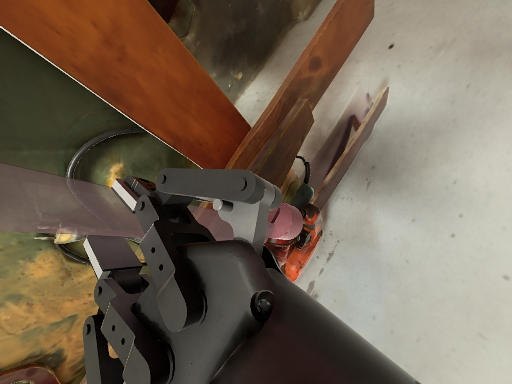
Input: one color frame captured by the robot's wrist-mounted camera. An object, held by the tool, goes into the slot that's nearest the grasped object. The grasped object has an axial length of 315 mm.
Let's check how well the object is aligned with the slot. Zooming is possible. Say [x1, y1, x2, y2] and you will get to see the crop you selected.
[210, 170, 310, 270]
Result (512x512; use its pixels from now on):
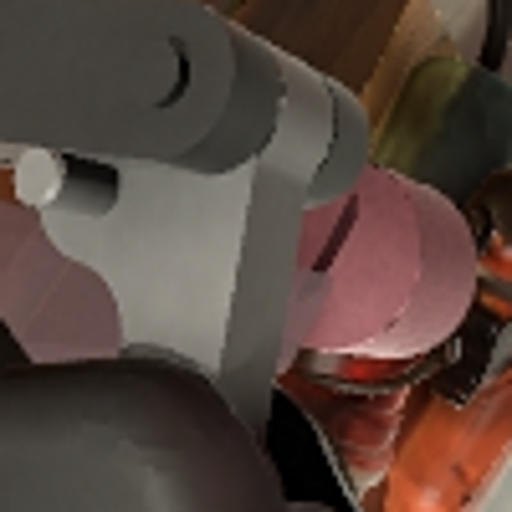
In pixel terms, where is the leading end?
(308, 326)
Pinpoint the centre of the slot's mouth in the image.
(330, 251)
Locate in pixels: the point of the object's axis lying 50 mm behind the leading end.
(218, 315)
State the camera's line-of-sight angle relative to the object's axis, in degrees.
29°
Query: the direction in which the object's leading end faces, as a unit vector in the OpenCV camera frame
[0.54, 0.23, 0.81]
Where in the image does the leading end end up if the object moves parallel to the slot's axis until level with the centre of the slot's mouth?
(309, 326)
